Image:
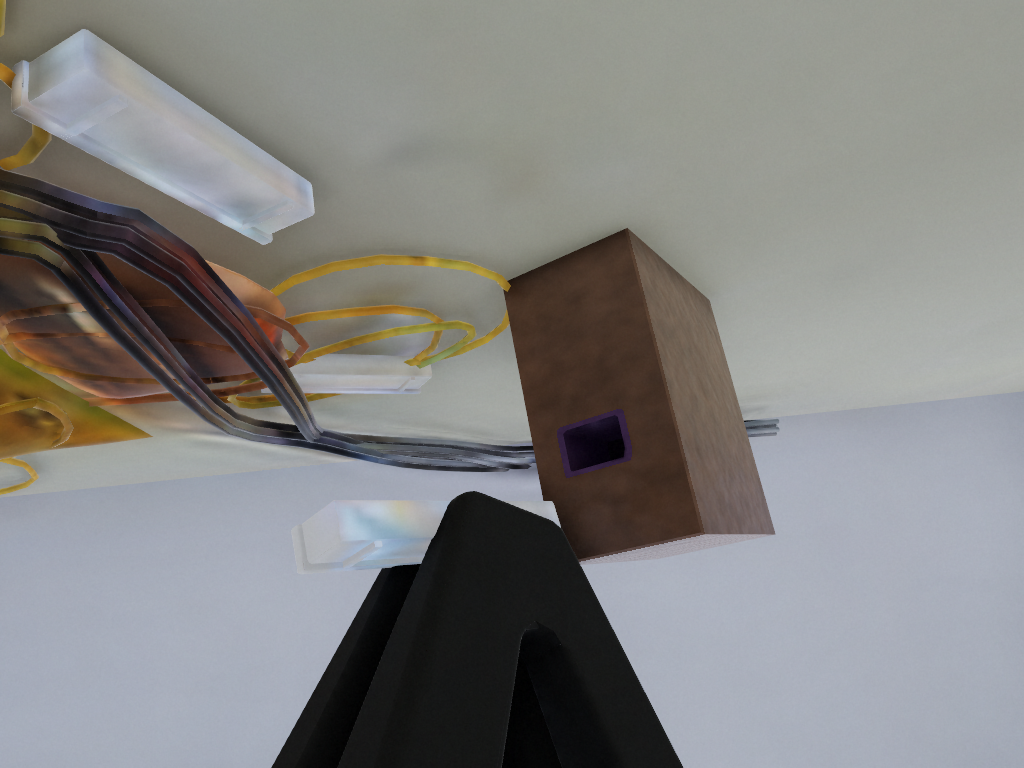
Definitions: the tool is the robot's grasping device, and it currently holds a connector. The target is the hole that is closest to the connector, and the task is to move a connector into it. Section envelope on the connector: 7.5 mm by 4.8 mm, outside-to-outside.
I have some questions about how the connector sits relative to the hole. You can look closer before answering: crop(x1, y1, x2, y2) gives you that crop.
crop(380, 320, 740, 680)
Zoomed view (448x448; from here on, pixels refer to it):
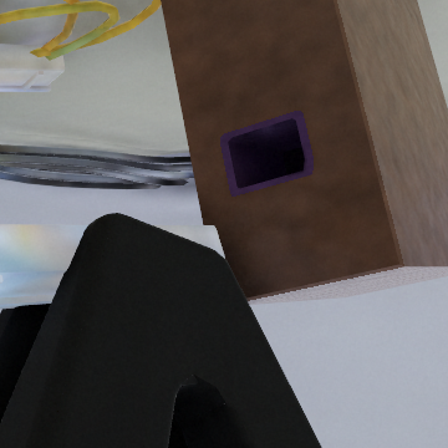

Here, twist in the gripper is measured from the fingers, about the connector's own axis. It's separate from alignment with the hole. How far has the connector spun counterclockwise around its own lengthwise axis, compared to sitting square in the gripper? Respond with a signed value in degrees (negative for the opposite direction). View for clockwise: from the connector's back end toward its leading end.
-1

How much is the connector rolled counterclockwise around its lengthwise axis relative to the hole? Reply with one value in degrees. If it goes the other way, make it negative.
9

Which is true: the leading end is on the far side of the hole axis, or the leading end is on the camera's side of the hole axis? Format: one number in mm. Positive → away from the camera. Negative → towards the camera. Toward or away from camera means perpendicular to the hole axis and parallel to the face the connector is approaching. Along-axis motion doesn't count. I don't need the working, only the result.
0.8

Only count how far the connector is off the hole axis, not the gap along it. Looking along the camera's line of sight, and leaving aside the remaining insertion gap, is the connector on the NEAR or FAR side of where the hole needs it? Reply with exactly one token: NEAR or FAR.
FAR

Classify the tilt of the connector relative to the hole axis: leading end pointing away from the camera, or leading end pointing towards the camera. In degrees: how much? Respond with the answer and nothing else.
Towards, 13°

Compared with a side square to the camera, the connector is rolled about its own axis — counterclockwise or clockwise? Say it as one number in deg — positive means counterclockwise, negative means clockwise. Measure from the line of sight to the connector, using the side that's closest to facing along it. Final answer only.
19

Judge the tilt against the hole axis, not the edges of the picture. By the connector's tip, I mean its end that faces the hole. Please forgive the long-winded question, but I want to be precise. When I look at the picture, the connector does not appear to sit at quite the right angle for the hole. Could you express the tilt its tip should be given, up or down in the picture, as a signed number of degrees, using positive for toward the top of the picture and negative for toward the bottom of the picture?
-4°

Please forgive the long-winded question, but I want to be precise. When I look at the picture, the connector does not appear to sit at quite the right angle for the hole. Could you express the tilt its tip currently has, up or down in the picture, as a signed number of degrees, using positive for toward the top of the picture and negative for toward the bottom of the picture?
+4°
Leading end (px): (200, 260)
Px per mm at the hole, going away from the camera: 8.2
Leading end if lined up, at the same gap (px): (221, 143)
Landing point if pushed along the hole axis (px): (247, 261)
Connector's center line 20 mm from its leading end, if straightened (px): (80, 259)
